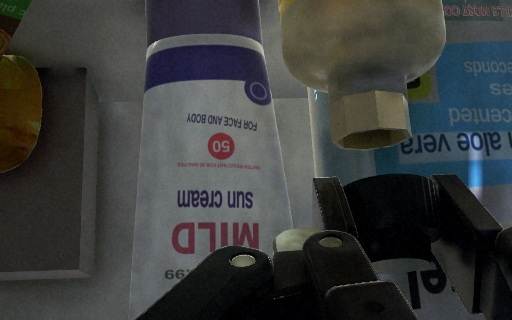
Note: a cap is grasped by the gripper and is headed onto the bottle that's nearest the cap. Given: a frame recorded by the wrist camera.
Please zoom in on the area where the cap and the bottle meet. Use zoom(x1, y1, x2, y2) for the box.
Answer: zoom(250, 40, 490, 280)
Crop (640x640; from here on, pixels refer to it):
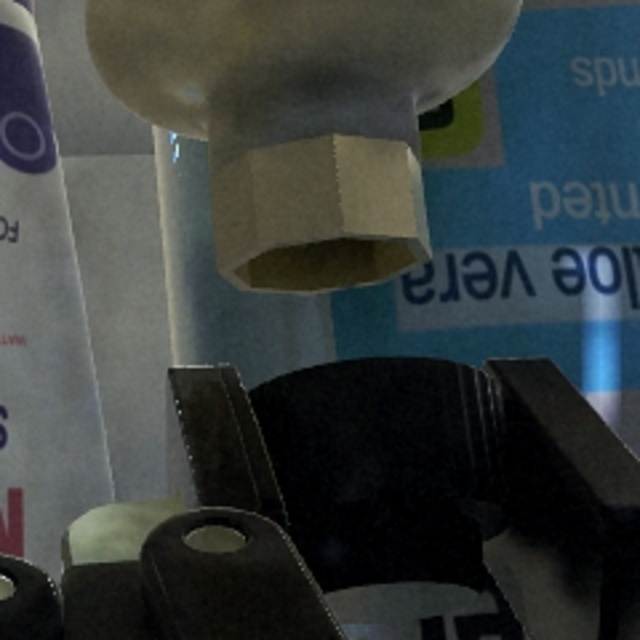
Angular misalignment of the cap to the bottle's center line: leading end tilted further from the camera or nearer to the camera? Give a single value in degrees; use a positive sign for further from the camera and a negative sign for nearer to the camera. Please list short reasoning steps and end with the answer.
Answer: If it were straight, the cap would be seen about 79° from end-on
It's seen about 71° from end-on
Its back end leans 79 - 71 = 8° nearer to the camera, so its leading end points further from the camera
So: 8
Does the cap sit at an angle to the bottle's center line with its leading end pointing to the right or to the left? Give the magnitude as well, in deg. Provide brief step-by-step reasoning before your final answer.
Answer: Leading end at (361, 404)
20 mm back along its center line: (386, 598)
If it were straight, that would be at (383, 602)
The difference has a component of 3.6 px to the right
At about 10.47 px/mm, that's 3.6 / 10.47 = 0.3 mm
Its back end leans asin(0.3 / 20) = 1° that way, so its leading end points to the left
So: Left, 1°
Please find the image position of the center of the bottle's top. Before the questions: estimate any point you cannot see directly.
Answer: (325, 266)
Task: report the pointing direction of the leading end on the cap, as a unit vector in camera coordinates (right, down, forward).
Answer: [-0.04, -0.92, 0.40]
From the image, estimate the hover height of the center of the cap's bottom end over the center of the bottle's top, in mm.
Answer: 14.6 mm
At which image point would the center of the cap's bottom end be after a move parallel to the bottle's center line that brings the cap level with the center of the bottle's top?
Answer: (346, 267)
